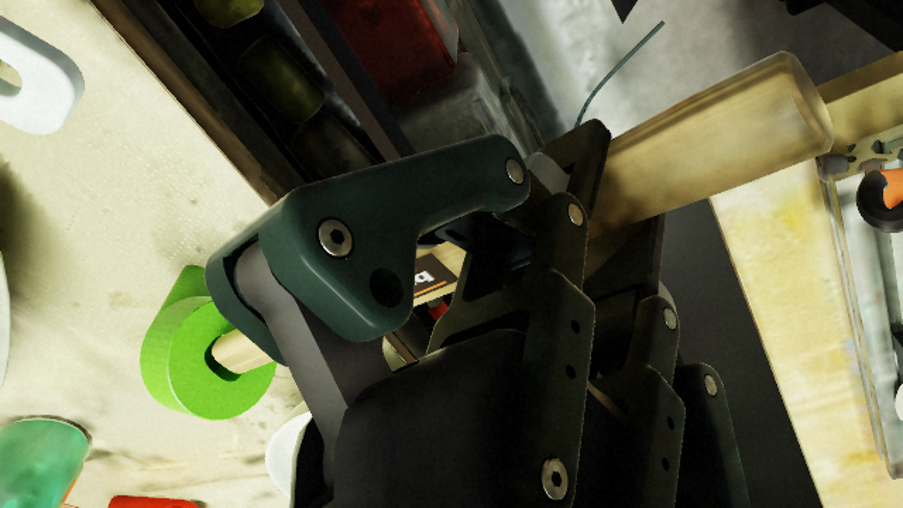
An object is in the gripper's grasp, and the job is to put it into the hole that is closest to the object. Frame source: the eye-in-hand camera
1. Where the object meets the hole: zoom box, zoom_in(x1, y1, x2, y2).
zoom_in(140, 300, 290, 450)
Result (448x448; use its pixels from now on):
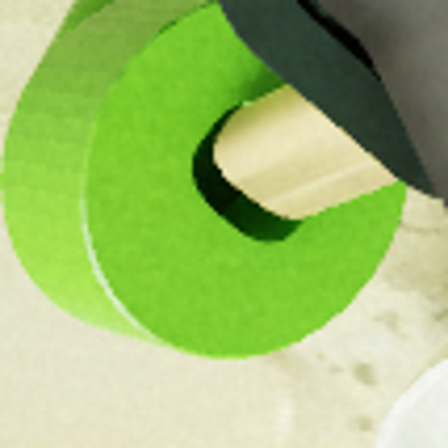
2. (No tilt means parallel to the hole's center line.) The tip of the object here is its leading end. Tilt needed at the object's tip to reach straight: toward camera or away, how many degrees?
Toward, 10°
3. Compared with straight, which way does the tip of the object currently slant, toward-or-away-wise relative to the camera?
Away from the camera
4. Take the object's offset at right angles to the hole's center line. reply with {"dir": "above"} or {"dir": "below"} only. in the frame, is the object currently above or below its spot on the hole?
{"dir": "above"}
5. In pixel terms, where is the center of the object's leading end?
(275, 161)
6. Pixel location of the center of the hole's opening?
(259, 173)
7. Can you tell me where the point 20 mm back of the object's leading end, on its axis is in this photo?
(326, 138)
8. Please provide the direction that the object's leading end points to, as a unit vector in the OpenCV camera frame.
[-0.67, 0.30, 0.68]
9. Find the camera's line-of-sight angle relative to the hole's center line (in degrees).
32°
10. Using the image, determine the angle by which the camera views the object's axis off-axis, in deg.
26°
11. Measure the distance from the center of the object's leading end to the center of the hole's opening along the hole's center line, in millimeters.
5.5 mm
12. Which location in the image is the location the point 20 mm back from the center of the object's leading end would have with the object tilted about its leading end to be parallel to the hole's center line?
(340, 171)
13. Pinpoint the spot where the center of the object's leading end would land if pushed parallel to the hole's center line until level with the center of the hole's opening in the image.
(258, 159)
